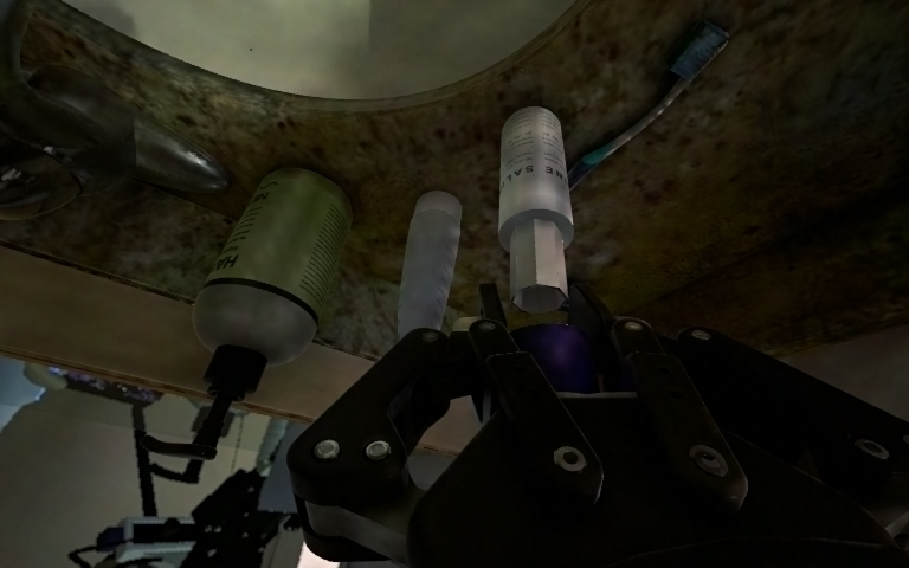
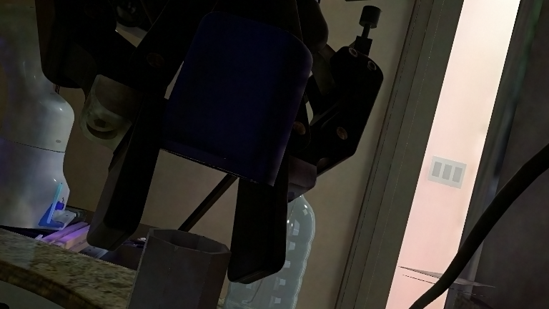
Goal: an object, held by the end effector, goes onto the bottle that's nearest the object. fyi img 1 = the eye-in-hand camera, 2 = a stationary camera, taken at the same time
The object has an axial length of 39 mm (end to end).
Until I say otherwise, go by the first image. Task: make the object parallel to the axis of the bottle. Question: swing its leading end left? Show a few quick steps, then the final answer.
Leading end at (542, 345)
10 mm back along its center line: (545, 369)
If it were straight, that would be at (543, 369)
The difference has a component of 2.1 px right
At about 2.75 px/mm, that's 2.1 / 2.75 = 0.8 mm
Its rear end leans asin(0.8 / 10) = 5° that way, so its leading end points left
=> No
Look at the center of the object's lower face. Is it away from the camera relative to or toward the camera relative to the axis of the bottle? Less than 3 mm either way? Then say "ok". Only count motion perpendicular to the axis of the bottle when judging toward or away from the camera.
ok
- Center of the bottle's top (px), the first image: (539, 300)
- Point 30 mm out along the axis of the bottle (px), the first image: (542, 367)
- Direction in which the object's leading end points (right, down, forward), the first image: [0.01, -0.81, 0.59]
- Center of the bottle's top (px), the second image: (190, 240)
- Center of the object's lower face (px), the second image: (212, 167)
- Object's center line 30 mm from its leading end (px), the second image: (248, 67)
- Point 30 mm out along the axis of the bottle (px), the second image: (220, 134)
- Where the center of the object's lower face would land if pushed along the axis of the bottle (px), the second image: (191, 240)
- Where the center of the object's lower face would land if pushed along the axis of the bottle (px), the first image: (540, 300)
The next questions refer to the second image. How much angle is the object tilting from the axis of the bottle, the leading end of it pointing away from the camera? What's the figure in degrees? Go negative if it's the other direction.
-2
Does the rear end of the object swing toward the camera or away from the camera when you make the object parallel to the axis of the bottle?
Toward
